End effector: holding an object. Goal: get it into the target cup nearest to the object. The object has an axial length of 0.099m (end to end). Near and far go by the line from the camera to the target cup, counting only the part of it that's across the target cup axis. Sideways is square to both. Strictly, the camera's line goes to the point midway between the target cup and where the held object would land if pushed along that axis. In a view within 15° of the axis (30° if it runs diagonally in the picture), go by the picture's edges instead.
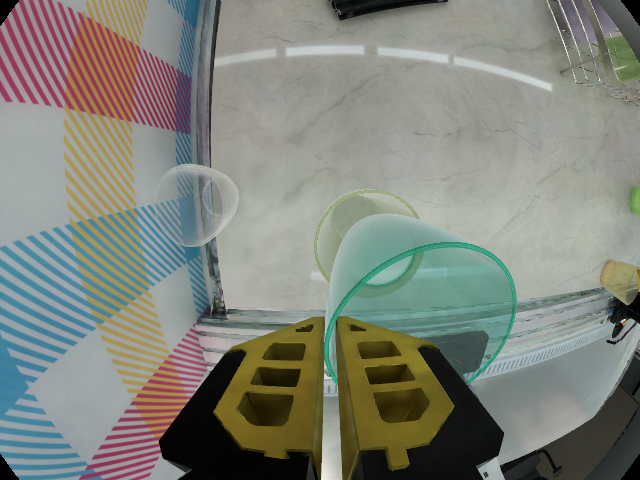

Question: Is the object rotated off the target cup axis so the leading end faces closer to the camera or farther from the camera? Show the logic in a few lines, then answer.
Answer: Leading end at (378, 251)
50 mm back along its center line: (397, 284)
If it were straight, that would be at (396, 279)
The difference has a component of 4.7 px farther from the camera
At about 1.71 px/mm, that's 4.7 / 1.71 = 2.7 mm
Its tail end leans asin(2.7 / 50) = 3° that way, so its leading end points closer to the camera
Answer: Closer
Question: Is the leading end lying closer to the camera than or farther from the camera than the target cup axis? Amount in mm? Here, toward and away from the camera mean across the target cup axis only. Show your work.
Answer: Leading end at (378, 251), target cup at (371, 247)
Gap along the axis ≈ 2.9 mm
Pushed straight in, it lands at (378, 249)
Its miss has a component of 5.1 px farther from the camera
Scale that way ≈ 1.36 px/mm
Offset = 5.1 / 1.36 = 3.7 mm
Answer: 3.7 mm farther
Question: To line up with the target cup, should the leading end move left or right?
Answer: Left
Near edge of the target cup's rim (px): (343, 200)
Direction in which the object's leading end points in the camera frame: [0.01, -0.30, 0.95]
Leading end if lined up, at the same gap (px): (372, 248)
